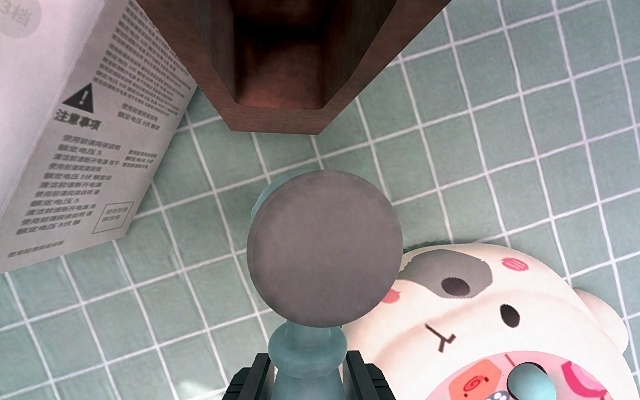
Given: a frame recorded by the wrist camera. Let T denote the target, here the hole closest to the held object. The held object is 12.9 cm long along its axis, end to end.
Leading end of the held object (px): (307, 169)
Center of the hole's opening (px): (284, 71)
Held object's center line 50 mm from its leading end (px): (307, 311)
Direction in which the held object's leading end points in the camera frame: [0.01, -1.00, -0.08]
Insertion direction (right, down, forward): [0.01, -1.00, -0.06]
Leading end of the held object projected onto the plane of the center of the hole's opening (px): (307, 79)
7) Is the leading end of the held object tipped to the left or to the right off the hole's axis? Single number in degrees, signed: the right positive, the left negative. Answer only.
0
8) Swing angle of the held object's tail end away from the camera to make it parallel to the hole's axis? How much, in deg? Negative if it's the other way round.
-1
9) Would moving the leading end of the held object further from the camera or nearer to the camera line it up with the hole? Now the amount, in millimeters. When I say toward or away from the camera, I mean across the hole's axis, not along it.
Nearer, 5 mm
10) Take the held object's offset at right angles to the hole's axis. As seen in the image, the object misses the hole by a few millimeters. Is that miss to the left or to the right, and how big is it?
To the right, 7 mm
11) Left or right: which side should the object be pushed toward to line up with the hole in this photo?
left
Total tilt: 1 deg
